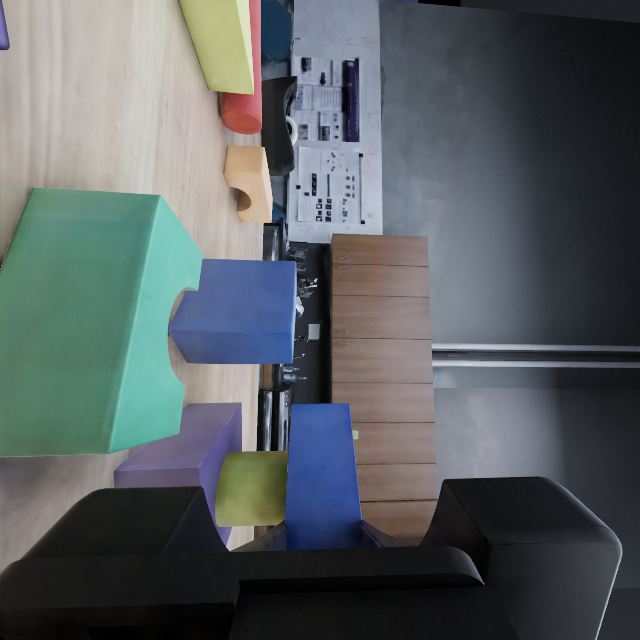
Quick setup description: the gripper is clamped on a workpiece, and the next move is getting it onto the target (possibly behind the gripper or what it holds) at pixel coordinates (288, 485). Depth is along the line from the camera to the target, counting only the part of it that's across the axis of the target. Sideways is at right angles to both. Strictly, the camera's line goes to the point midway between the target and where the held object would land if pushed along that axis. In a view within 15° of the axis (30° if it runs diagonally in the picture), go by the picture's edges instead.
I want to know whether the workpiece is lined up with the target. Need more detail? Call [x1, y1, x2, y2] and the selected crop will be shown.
[220, 360, 470, 610]
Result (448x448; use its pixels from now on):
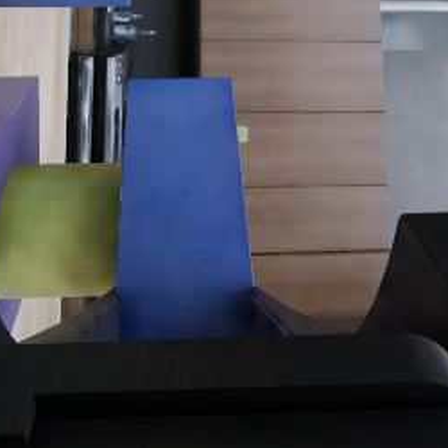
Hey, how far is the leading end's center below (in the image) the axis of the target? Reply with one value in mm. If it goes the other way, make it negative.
1.5
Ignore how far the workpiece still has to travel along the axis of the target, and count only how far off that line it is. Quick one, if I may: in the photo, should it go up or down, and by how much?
Up, 1.5 mm
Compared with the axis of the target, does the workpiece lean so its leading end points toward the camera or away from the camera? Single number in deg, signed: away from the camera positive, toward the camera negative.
3
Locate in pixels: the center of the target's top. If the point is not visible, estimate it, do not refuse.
(122, 224)
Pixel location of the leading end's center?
(130, 229)
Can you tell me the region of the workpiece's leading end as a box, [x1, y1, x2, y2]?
[109, 76, 141, 381]
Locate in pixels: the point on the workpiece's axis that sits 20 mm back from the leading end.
(187, 227)
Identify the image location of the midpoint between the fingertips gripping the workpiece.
(180, 300)
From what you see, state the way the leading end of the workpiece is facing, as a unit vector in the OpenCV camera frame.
[-1.00, 0.02, -0.01]
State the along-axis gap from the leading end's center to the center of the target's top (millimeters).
2.8
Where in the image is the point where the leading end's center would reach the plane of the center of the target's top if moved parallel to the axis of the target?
(122, 229)
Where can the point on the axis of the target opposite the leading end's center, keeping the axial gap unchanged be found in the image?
(130, 224)
